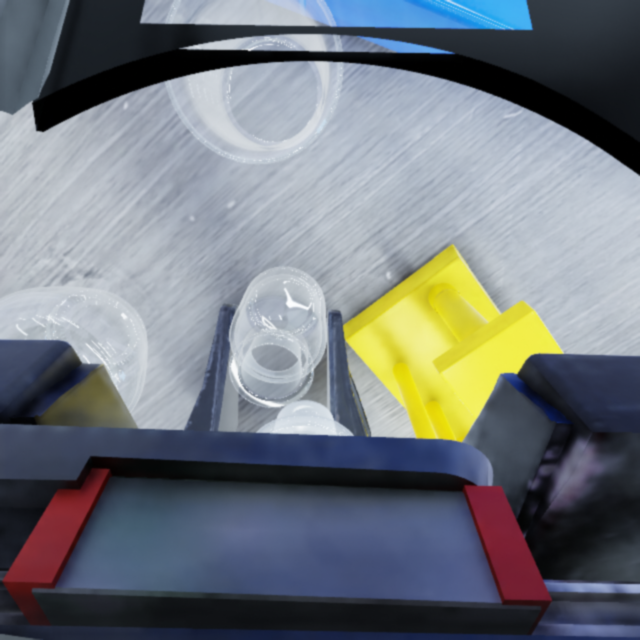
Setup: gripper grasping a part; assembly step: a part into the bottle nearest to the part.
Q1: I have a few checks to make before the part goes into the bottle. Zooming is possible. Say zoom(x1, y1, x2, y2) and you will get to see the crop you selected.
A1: zoom(180, 290, 390, 500)
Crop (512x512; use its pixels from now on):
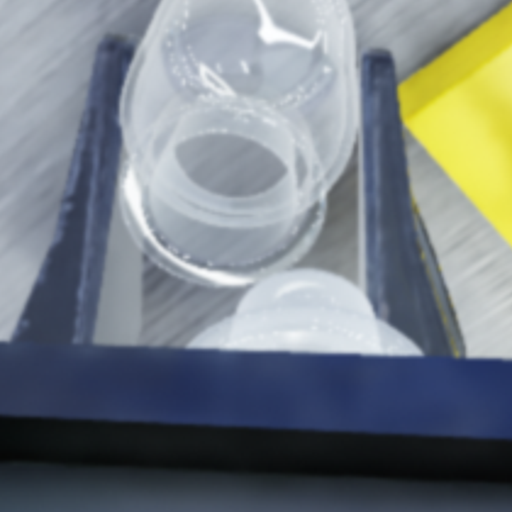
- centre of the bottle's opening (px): [222, 201]
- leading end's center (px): [305, 327]
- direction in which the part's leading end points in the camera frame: [-0.01, -0.41, 0.91]

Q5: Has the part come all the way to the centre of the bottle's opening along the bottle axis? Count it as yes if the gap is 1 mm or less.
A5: no
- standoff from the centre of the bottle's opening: 15.7 mm
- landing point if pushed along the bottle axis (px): [307, 270]
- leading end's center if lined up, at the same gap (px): [211, 254]

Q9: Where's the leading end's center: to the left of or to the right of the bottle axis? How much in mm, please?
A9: right, 14.9 mm

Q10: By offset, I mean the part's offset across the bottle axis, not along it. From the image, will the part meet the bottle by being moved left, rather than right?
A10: Yes

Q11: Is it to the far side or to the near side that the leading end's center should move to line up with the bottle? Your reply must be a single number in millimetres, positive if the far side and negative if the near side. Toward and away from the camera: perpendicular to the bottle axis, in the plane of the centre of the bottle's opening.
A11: -11.0

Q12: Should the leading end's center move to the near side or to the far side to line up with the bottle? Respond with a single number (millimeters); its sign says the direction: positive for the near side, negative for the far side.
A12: +11.0

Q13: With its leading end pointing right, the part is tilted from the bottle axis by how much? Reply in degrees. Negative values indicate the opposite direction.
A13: 0

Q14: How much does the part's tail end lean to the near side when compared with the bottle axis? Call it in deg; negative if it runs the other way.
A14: -3
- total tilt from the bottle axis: 3 deg
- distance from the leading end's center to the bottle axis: 18.6 mm
